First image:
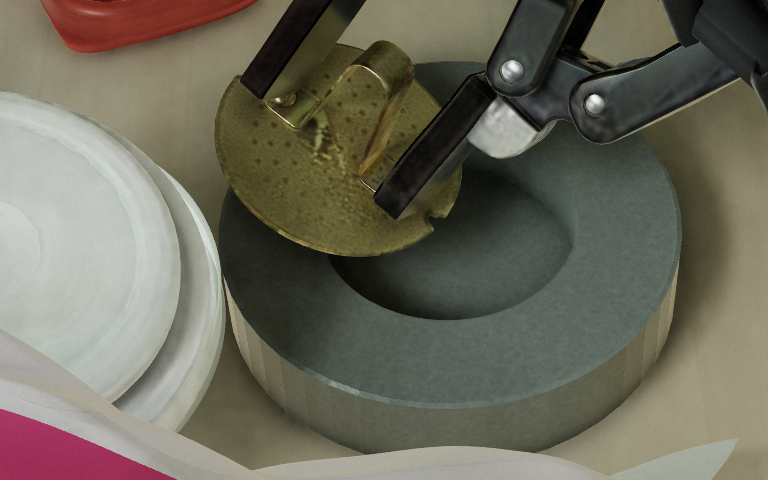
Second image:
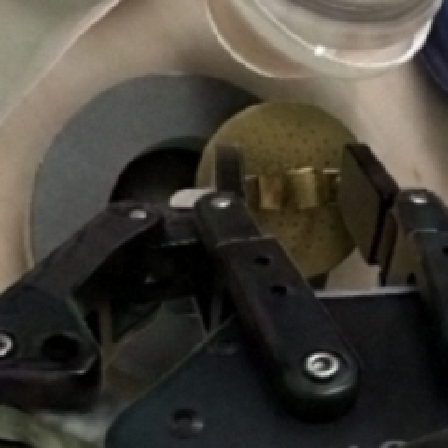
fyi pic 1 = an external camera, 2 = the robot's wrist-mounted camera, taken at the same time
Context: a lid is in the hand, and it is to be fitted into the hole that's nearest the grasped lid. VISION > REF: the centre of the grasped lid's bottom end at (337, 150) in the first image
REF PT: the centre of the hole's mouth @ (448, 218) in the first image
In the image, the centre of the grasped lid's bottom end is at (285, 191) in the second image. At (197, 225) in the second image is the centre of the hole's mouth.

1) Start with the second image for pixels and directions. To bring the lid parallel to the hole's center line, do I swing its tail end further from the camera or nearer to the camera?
further
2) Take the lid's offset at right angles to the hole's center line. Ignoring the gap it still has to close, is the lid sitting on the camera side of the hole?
No
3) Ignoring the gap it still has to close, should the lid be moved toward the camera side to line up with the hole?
Yes
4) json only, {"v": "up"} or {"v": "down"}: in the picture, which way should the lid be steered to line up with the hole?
{"v": "down"}
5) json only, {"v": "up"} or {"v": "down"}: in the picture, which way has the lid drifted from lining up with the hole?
{"v": "up"}
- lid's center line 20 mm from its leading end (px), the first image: (361, 98)
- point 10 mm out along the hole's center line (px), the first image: (447, 189)
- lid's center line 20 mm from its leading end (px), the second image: (298, 185)
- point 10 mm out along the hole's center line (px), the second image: (209, 221)
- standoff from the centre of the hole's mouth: 0.0161 m
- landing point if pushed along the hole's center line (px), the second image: (262, 199)
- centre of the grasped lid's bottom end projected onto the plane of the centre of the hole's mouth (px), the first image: (342, 197)
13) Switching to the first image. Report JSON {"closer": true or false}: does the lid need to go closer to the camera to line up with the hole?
{"closer": true}
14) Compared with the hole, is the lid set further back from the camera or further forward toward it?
Further back
